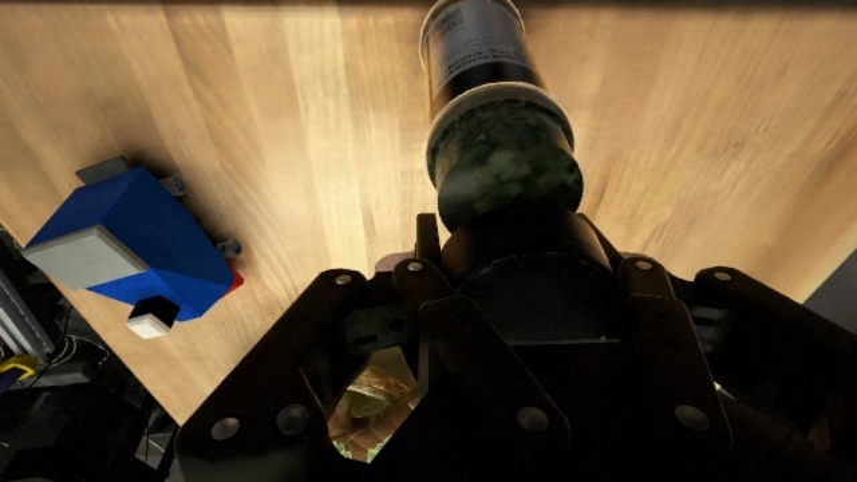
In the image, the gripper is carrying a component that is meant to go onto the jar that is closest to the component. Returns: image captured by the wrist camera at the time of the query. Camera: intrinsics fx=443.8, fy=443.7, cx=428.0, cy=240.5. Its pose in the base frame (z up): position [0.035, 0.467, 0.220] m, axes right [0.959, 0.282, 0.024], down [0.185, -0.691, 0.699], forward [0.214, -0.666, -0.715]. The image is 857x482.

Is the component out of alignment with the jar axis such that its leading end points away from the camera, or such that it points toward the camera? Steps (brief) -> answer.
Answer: If it were straight, the component would be seen about 49° from end-on
It's seen about 45° from end-on
Its back end leans 49 - 45 = 4° toward the camera, so its leading end points away from the camera
So: Away

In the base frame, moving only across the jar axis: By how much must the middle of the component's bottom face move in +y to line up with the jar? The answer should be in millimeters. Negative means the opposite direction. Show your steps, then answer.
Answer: Move right ≈ 2.4 mm, along [0.84, 0.55, 0.00]
Move away from the camera ≈ -20.7 mm, along [0.55, -0.84, 0.00]
y: 2.4 × 0.55 + -20.7 × -0.84 = 18.7 mm
So: 18.7

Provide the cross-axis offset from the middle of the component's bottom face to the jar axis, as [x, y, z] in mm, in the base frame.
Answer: [-9.3, 18.7, 0.0]

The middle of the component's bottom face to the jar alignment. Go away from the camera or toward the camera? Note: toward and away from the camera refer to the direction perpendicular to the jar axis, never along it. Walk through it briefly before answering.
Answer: Leading end at x=517, y=269, jar at x=509, y=200
Gap along the axis ≈ 7.8 mm
Pushed straight on, it lands at x=512, y=250
Its miss has a component of 49.3 px away from the camera
Scale that way ≈ 2.38 px/mm
Offset = 49.3 / 2.38 = 20.7 mm
So: Toward
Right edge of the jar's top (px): x=583, y=182
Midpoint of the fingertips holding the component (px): x=497, y=233
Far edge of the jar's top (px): x=520, y=249
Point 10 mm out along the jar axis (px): x=515, y=224
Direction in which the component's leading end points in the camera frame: [-0.01, -0.64, 0.77]
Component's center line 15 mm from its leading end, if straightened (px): x=525, y=308
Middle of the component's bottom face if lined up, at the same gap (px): x=514, y=219
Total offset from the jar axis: 20.9 mm
